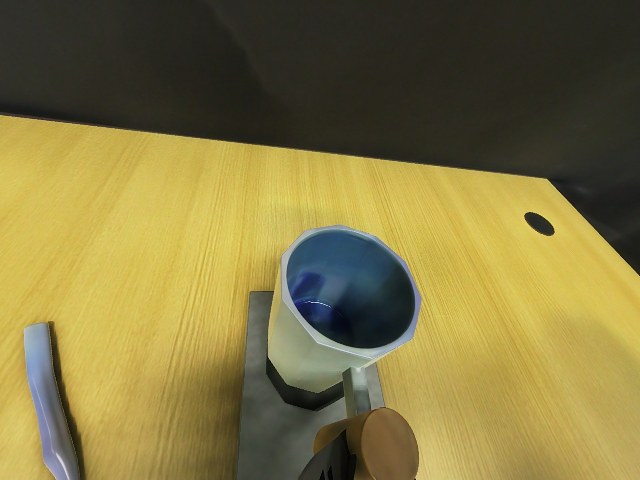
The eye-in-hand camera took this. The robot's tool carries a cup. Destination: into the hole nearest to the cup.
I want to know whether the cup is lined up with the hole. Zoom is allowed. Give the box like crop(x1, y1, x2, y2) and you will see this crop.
crop(200, 220, 420, 440)
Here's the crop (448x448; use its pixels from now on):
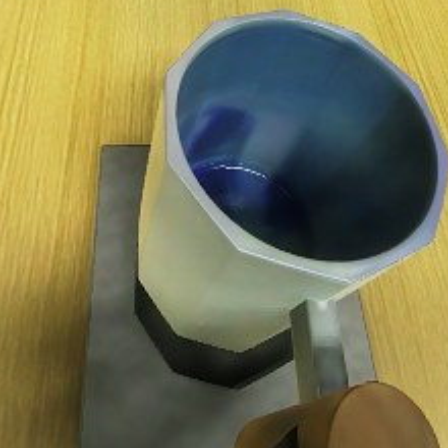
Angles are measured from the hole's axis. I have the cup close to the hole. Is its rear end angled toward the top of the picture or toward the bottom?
Top
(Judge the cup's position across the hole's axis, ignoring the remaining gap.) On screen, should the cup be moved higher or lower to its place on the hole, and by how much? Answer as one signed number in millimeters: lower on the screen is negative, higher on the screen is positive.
-9.4 mm
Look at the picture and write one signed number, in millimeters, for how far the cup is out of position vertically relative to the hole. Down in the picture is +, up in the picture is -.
-9.4 mm
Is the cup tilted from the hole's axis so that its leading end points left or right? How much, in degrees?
left, 3 deg
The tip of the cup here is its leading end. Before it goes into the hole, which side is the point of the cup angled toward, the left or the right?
It's angled toward the left.
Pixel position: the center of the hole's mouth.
(230, 270)
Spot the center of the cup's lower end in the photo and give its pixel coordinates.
(229, 241)
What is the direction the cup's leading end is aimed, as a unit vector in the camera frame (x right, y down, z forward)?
[-0.24, 0.65, 0.72]
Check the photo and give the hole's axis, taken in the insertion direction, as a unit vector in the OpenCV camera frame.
[-0.19, 0.56, 0.81]
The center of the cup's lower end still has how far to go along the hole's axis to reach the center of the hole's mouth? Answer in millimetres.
Hard to tell from nearly end-on: roughly 10 to 34 mm. A look from the side would settle it.
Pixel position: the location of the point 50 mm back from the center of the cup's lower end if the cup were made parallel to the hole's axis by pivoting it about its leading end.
(253, 211)
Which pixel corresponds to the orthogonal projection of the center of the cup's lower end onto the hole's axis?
(235, 265)
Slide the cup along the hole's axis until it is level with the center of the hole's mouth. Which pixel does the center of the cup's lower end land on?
(224, 247)
